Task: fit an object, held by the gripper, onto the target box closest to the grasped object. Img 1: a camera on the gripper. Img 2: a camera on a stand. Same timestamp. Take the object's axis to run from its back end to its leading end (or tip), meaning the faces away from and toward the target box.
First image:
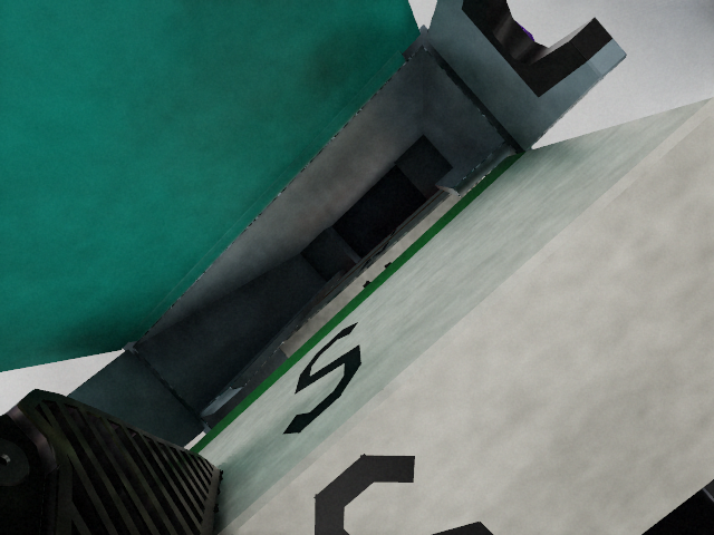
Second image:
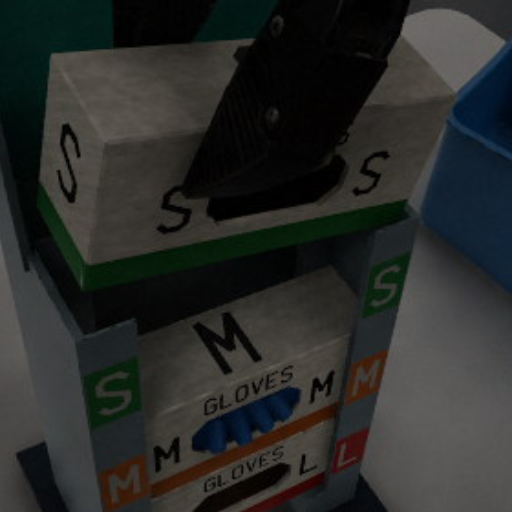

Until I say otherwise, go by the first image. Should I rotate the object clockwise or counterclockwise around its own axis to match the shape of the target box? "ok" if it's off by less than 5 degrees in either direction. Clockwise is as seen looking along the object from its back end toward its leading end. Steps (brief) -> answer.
Across its leading end, its midline runs from (227, 502) to (554, 210)
Matched to the target box, that would run from (226, 502) to (555, 211)
So it's rolled about 0°
So: ok

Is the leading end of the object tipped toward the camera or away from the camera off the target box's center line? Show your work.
Leading end at (381, 364)
50 mm back along its center line: (404, 475)
If it were straight, that would be at (354, 483)
The difference has a component of 18.9 px toward the camera
At about 4.47 px/mm, that's 18.9 / 4.47 = 4.2 mm
Its back end leans asin(4.2 / 50) = 5° that way, so its leading end points away from the camera
So: Away

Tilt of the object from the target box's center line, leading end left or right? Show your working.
Leading end at (381, 364)
50 mm back along its center line: (404, 475)
If it were straight, that would be at (354, 483)
The difference has a component of 46.7 px right
At about 5.38 px/mm, that's 46.7 / 5.38 = 8.7 mm
Its back end leans asin(8.7 / 50) = 10° that way, so its leading end points left
So: Left
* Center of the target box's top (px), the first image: (397, 297)
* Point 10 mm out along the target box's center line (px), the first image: (396, 303)
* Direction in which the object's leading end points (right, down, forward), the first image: [-0.02, -0.17, 0.99]
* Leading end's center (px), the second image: (231, 215)
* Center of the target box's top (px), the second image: (227, 342)
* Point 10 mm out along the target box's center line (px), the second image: (227, 328)
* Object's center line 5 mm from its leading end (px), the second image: (234, 205)
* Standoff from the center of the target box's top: 77.2 mm
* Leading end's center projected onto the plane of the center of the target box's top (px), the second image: (227, 341)
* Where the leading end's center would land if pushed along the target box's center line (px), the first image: (397, 295)
